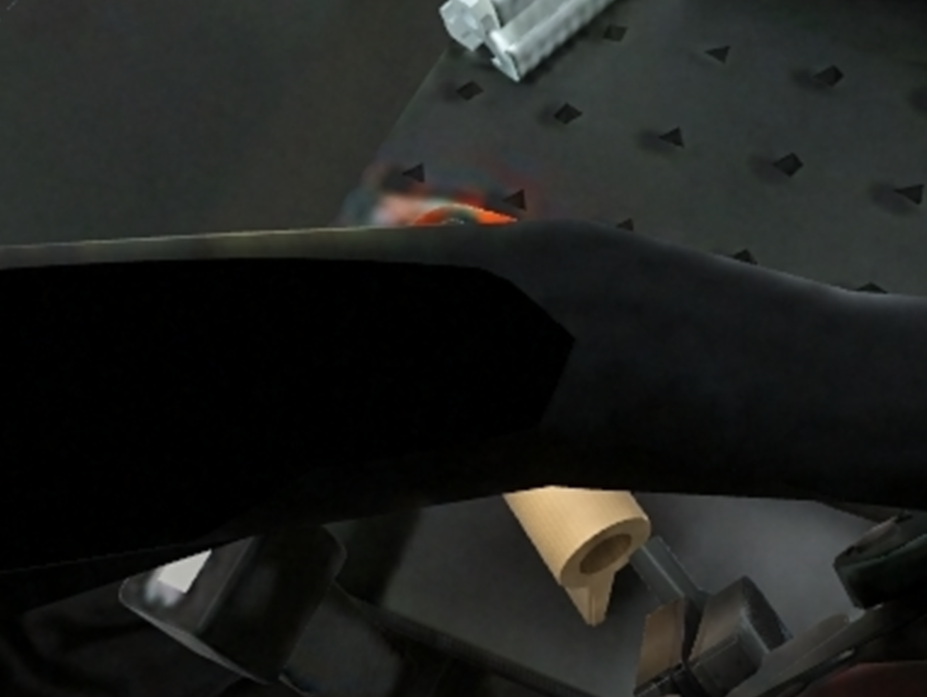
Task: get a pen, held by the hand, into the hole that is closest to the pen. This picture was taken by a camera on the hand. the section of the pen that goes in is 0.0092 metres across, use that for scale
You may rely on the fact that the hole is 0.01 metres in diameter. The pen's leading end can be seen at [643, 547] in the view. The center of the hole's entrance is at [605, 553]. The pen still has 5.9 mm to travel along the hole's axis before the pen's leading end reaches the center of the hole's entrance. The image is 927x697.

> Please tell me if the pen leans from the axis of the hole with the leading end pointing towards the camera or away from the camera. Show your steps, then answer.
If it were straight, the pen would be seen about 68° from end-on
It's seen about 81° from end-on
Its back end leans 81 - 68 = 13° away from the camera, so its leading end points towards the camera
=> towards
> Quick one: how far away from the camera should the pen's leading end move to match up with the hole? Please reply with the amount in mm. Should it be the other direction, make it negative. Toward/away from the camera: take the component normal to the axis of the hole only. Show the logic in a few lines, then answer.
Leading end at [643, 547], hole at [605, 553]
Gap along the axis ≈ 5.9 mm
Pushed straight in, it lands at [623, 518]
Its miss has a component of 18.7 px towards the camera
Scale that way ≈ 2.5 px/mm
Offset = 18.7 / 2.5 = 7.5 mm
=> 7.5
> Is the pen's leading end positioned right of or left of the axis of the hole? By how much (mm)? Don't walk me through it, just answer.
right, 5.5 mm
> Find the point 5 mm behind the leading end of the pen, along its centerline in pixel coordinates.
[663, 573]
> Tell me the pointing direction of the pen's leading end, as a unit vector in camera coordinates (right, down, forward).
[-0.59, -0.74, 0.33]
